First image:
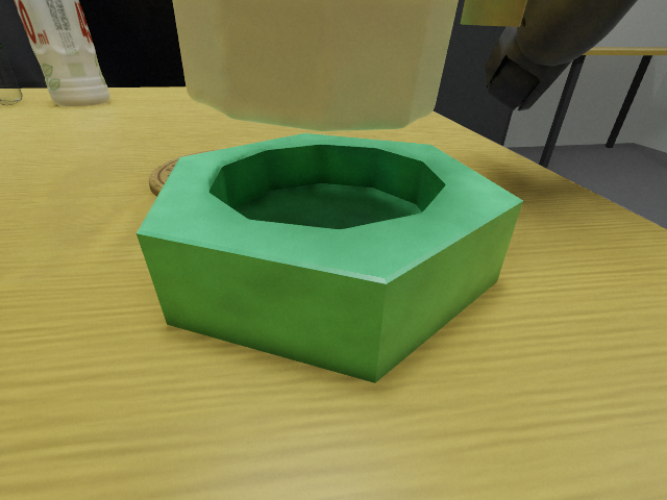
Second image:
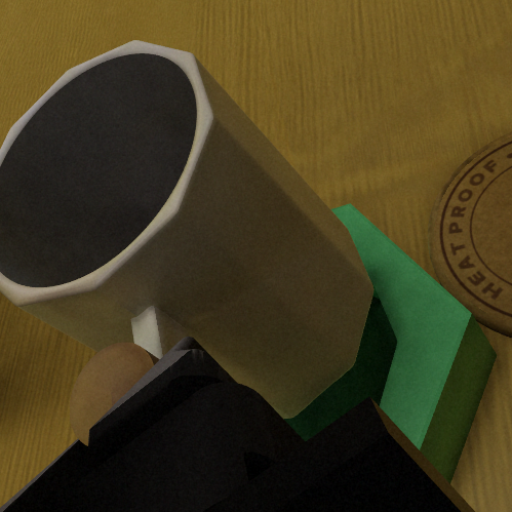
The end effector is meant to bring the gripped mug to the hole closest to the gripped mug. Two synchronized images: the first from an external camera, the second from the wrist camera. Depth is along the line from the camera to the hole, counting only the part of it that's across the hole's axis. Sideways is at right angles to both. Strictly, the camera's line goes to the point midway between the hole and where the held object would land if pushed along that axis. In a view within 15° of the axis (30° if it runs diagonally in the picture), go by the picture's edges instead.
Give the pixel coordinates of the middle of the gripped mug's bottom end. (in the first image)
[313, 103]
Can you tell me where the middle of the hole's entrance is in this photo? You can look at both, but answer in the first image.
[327, 175]
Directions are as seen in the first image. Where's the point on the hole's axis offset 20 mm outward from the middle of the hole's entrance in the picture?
[327, 121]
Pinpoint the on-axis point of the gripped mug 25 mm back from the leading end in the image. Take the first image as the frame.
[317, 20]
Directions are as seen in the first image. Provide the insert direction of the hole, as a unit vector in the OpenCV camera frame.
[-0.01, 0.85, 0.53]
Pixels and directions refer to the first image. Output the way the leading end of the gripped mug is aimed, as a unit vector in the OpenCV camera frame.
[-0.08, 0.83, 0.55]
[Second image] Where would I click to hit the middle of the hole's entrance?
[280, 354]
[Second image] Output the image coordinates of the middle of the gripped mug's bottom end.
[262, 311]
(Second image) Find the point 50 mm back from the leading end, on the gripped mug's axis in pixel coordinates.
[187, 251]
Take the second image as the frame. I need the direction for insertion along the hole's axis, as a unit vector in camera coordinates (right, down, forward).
[0.56, 0.55, 0.62]
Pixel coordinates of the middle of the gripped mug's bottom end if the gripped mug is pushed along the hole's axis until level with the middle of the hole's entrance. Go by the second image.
[292, 341]
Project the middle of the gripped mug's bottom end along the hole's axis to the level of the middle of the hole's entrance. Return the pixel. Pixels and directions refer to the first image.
[315, 171]
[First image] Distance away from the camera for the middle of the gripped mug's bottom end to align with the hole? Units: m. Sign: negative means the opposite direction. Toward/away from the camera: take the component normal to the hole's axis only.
-0.0045
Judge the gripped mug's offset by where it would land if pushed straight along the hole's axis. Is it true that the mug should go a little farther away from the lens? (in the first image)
No
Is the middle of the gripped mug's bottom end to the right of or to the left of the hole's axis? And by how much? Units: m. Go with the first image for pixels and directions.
left, 0.0049 m
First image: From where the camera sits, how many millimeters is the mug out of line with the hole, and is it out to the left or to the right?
4.9 mm, to the left
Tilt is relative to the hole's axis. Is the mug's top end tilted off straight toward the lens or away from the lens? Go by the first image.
Toward the lens, 1.5 degrees.
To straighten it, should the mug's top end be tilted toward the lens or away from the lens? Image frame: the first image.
Away from the lens, 1.5 degrees.
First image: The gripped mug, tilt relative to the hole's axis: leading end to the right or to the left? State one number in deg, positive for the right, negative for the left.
-4.0
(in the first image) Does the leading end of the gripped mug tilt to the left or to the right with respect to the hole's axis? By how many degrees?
left, 4.0°
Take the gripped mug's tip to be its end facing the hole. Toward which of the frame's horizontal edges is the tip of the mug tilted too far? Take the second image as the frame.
Toward the top edge
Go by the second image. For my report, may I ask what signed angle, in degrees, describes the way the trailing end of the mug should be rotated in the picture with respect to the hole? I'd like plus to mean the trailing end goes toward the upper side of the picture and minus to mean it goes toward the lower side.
+4.0°
